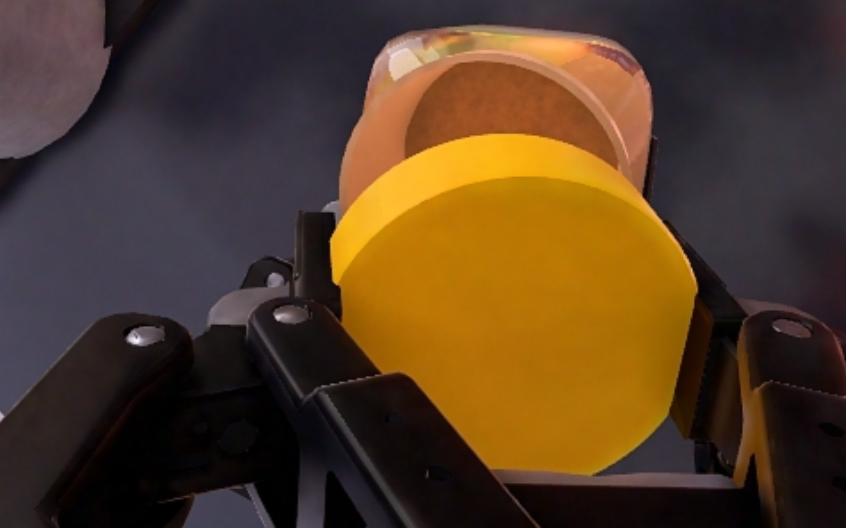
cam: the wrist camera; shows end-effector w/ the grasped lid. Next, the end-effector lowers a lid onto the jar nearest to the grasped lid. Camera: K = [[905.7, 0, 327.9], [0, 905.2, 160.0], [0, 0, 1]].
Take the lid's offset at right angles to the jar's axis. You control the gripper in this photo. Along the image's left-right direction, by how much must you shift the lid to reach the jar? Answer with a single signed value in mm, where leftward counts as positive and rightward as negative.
+4.4 mm

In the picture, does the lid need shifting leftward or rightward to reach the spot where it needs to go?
It needs shifting leftward.

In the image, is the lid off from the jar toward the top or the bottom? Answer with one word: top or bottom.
bottom

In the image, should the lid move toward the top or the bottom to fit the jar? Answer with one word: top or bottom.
top

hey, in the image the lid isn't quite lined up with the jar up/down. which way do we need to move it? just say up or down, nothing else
up

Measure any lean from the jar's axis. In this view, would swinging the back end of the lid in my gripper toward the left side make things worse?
No

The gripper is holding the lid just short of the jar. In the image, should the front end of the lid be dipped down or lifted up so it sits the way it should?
down

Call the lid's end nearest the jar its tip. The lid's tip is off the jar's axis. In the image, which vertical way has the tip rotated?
Up

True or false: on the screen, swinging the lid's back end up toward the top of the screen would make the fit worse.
False
